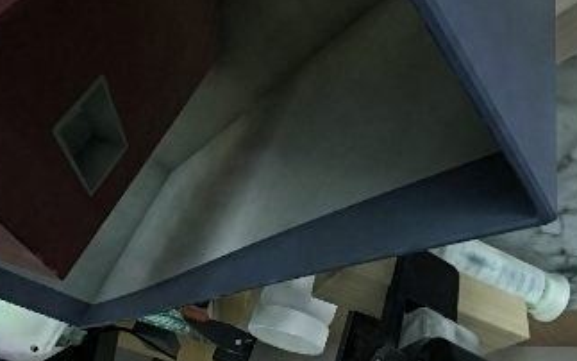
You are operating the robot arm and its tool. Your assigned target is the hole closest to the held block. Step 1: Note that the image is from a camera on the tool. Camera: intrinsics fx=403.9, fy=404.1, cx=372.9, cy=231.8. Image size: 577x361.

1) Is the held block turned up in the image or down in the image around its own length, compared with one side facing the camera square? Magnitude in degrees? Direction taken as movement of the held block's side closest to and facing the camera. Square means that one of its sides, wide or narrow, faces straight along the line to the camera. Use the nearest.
up, 32 deg
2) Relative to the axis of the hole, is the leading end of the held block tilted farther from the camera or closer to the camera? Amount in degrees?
closer, 12 deg
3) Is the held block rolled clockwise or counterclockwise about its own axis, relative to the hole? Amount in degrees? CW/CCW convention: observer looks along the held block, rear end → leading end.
clockwise, 8 deg
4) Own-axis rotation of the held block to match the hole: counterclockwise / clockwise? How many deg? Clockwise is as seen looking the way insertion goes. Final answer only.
counterclockwise, 8 deg
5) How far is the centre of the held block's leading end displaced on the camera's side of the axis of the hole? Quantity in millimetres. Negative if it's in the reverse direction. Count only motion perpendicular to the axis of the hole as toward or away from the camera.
-1
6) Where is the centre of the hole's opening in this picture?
[96, 139]
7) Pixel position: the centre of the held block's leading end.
[329, 261]
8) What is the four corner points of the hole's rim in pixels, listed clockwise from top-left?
[102, 81], [125, 146], [91, 191], [57, 131]
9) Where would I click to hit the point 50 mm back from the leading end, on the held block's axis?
[453, 309]
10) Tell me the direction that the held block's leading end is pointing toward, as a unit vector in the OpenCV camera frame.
[-0.86, -0.37, -0.36]
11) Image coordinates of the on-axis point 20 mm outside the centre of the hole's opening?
[166, 166]
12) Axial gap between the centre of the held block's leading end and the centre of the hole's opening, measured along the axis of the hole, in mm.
75 mm
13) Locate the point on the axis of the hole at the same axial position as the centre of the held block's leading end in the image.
[341, 233]
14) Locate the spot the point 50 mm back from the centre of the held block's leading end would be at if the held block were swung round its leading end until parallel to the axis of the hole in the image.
[469, 313]
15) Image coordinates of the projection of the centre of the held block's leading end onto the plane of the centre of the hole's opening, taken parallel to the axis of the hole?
[84, 171]
